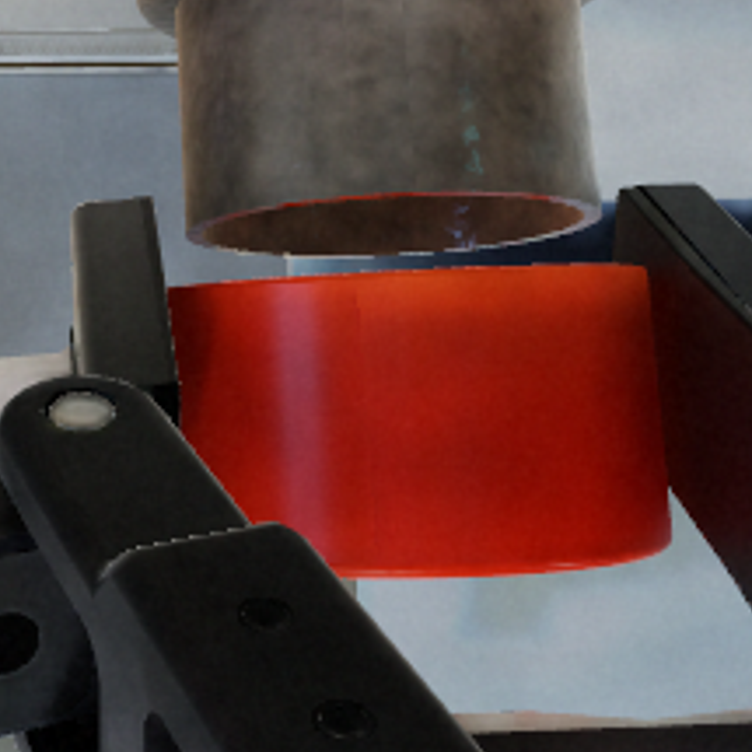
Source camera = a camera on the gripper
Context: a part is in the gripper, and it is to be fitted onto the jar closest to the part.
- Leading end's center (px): (392, 279)
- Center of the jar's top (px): (389, 228)
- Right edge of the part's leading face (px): (644, 267)
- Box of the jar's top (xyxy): [185, 191, 600, 257]
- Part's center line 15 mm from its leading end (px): (405, 450)
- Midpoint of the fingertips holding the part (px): (373, 276)
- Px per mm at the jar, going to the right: 11.0
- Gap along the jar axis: 5.5 mm
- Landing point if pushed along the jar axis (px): (387, 218)
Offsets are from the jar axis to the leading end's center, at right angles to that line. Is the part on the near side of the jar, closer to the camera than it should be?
Yes
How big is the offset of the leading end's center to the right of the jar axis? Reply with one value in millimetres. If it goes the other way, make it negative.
0.0
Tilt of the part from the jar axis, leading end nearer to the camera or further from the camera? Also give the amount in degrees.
5.3 deg nearer
